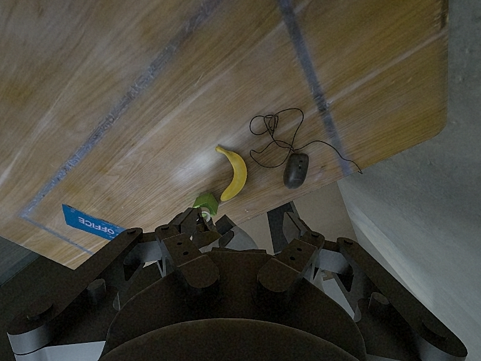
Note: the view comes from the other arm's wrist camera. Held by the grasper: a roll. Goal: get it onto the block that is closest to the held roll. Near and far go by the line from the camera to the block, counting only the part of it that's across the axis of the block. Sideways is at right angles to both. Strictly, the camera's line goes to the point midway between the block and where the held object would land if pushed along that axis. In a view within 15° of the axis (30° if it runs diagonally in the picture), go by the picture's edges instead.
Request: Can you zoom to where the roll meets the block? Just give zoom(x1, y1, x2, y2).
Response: zoom(170, 170, 270, 270)
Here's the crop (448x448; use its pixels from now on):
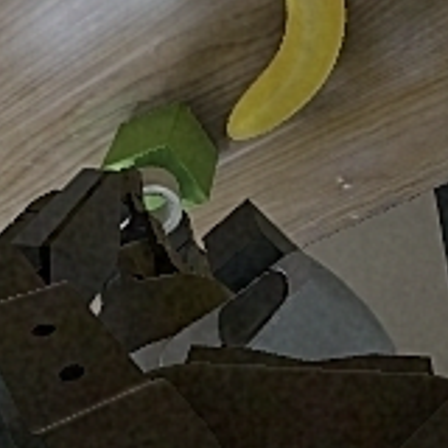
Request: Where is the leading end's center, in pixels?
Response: [148, 192]
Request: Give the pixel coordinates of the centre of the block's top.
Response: [154, 186]
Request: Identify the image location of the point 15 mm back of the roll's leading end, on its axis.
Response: [149, 205]
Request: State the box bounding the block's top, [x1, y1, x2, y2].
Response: [97, 145, 209, 225]
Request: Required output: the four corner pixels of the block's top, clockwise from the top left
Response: [97, 170], [167, 145], [209, 202], [142, 225]
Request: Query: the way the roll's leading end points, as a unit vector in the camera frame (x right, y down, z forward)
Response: [-0.27, -0.36, 0.89]
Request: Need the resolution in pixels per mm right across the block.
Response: 1.5
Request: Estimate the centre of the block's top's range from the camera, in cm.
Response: 46.8 cm
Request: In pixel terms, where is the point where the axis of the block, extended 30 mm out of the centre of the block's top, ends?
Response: [143, 220]
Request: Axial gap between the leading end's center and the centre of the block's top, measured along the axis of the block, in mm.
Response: Hard to tell at this size: roughly 0 to 25 mm. A closer look would help.
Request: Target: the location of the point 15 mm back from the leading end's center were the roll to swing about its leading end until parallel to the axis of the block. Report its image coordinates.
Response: [142, 209]
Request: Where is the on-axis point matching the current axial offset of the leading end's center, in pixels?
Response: [150, 199]
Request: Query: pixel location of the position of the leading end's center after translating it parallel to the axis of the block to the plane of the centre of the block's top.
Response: [152, 180]
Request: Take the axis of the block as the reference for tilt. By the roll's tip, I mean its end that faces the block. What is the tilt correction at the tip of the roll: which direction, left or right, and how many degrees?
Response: Right, 13°
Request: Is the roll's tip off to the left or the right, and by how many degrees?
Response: The left, 13°
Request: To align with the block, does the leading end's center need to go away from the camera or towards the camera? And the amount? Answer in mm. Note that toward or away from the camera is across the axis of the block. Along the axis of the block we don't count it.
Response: Hard to tell from this view: somewhere between 0.0 mm and 12.0 mm away. I'd look again from closer, or from another side.
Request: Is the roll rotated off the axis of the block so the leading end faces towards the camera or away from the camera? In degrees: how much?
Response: 15° away
